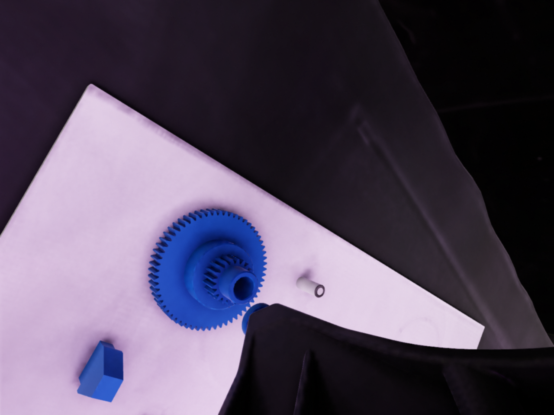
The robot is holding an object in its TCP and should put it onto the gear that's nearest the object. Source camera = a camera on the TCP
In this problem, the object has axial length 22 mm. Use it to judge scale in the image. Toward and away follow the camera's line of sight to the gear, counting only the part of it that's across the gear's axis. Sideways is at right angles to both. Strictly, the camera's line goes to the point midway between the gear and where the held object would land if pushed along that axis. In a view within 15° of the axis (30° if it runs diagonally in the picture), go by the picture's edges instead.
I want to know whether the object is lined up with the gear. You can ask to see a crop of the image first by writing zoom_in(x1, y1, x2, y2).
zoom_in(170, 260, 290, 380)
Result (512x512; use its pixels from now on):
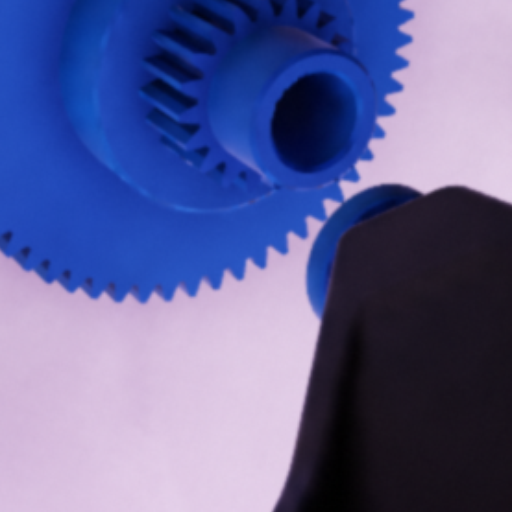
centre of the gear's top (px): (317, 121)
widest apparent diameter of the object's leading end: 164 px
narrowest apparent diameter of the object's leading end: 125 px
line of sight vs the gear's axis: 34.1 degrees
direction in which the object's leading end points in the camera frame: [-0.54, -0.14, 0.83]
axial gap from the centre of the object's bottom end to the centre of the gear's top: 23.4 mm
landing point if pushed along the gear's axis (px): (256, 178)

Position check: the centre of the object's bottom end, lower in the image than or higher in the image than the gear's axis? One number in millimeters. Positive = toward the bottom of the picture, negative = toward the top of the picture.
8.2

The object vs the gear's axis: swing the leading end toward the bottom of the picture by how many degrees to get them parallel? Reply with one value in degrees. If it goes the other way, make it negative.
1.2

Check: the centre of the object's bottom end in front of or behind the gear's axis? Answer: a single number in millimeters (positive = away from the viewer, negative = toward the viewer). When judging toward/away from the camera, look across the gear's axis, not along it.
-2.5

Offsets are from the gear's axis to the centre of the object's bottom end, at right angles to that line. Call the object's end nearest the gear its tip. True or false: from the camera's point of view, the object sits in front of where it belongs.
True
